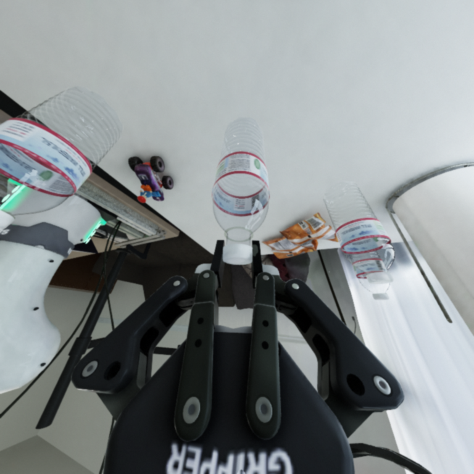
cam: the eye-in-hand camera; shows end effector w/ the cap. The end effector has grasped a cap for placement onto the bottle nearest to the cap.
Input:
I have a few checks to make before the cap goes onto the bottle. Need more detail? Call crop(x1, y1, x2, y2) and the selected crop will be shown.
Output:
crop(170, 190, 270, 290)
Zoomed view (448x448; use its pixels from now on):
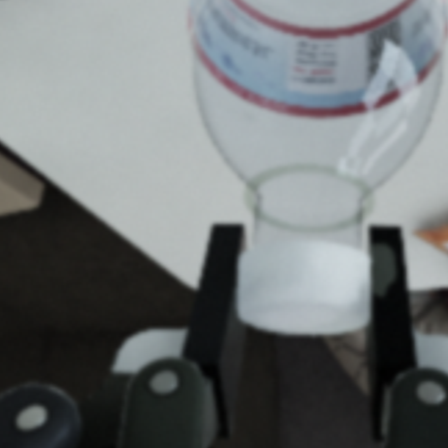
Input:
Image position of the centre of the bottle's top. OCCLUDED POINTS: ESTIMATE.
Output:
(306, 245)
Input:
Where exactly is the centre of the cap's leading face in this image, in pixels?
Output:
(306, 264)
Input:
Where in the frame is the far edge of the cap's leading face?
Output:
(305, 285)
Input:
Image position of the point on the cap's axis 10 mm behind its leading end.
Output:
(304, 312)
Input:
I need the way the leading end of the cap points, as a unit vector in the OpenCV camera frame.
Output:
[0.04, -0.91, 0.41]
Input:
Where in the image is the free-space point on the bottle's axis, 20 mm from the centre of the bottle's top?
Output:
(301, 340)
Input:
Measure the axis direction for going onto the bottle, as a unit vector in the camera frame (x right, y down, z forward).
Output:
[0.05, -0.87, 0.49]
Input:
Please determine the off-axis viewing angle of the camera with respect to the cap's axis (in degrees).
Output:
71
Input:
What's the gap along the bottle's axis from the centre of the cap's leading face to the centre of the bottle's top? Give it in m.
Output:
0.003 m
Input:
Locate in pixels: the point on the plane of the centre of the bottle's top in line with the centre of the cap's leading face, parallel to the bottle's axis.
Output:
(306, 250)
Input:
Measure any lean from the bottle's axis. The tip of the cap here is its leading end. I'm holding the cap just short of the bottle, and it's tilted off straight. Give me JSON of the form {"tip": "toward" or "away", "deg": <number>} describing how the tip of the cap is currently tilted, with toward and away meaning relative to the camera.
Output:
{"tip": "toward", "deg": 5}
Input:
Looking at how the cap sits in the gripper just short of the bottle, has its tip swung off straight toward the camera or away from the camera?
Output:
Its tip has swung 5° toward the camera.
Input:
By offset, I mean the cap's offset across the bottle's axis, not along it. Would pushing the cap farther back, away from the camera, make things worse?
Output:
Yes
